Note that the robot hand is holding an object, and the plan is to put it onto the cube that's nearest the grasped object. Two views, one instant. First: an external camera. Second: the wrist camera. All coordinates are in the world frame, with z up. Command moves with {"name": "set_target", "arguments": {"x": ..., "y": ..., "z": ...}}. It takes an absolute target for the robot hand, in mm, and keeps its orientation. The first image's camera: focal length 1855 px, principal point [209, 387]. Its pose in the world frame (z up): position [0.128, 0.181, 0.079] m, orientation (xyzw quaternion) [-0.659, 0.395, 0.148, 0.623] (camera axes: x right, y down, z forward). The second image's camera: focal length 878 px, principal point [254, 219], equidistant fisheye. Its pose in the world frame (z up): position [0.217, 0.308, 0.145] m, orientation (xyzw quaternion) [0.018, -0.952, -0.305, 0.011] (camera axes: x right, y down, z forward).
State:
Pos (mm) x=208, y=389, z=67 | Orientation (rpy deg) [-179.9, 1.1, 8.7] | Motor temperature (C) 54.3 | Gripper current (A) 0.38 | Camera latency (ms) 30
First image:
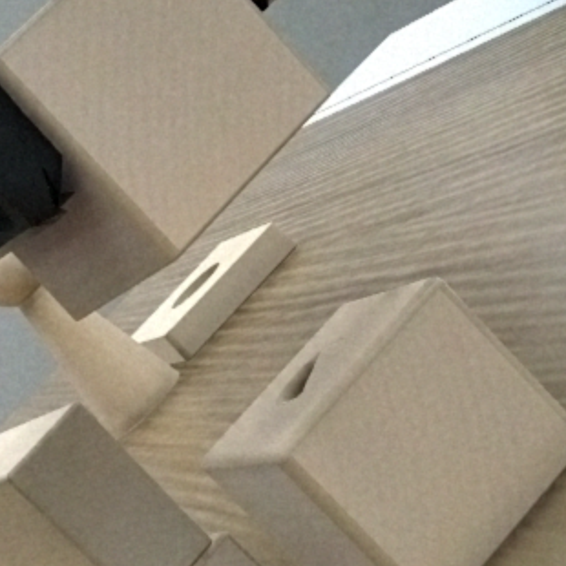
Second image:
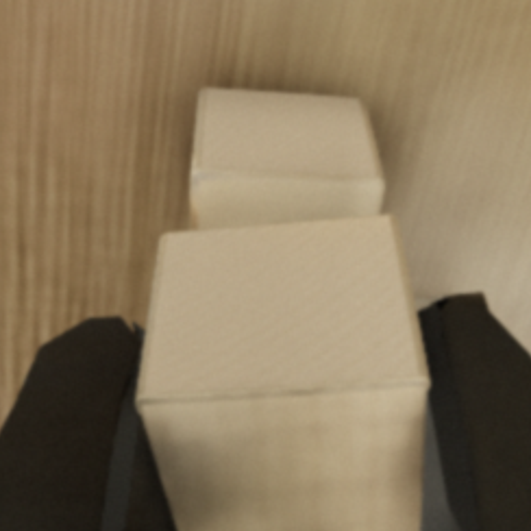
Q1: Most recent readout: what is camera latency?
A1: 30 ms

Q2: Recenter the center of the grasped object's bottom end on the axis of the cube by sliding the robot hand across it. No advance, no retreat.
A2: {"name": "set_target", "arguments": {"x": 207, "y": 398, "z": 67}}

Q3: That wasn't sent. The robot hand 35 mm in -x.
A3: {"name": "set_target", "arguments": {"x": 173, "y": 389, "z": 67}}
